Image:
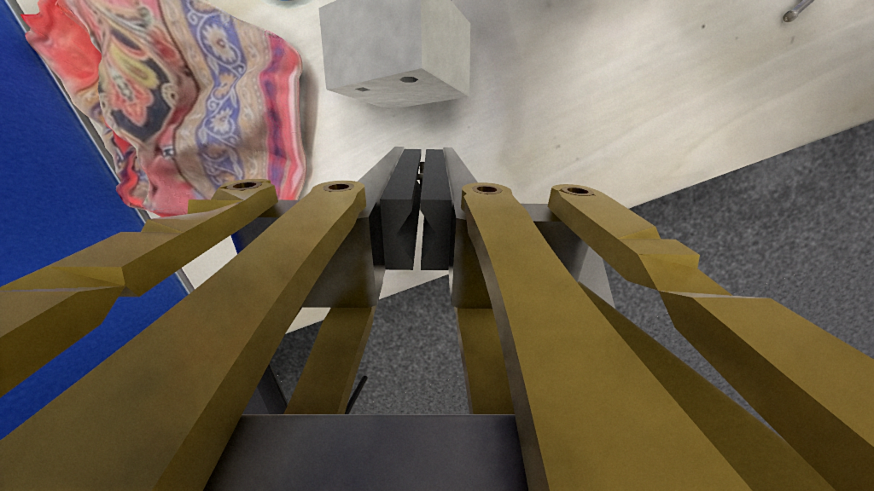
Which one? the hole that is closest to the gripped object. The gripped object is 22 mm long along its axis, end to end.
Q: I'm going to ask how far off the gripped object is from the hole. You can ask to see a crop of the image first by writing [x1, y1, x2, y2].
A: [330, 50, 480, 200]
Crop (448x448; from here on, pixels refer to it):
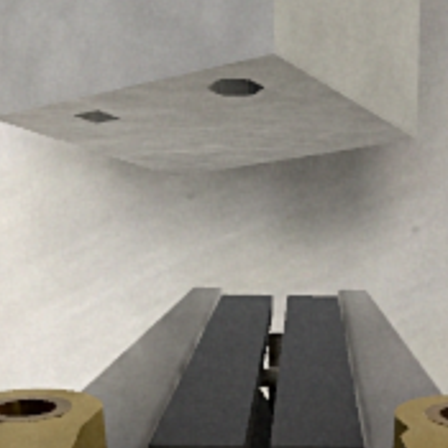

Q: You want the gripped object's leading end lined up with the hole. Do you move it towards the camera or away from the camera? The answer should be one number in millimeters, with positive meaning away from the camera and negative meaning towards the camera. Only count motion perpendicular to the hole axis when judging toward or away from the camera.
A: +2.2

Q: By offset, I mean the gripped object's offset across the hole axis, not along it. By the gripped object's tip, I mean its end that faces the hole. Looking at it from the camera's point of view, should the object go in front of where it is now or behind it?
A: behind

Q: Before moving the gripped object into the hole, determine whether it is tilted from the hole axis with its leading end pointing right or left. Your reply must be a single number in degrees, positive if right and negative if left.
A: +1

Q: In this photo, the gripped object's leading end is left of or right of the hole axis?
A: Right

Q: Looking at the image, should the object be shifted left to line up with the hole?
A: Yes
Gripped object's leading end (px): (278, 333)
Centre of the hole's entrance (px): (235, 87)
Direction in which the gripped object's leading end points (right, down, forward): [0.00, -0.98, -0.19]
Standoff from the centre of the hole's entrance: 34.7 mm
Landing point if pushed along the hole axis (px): (272, 83)
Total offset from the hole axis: 5.8 mm
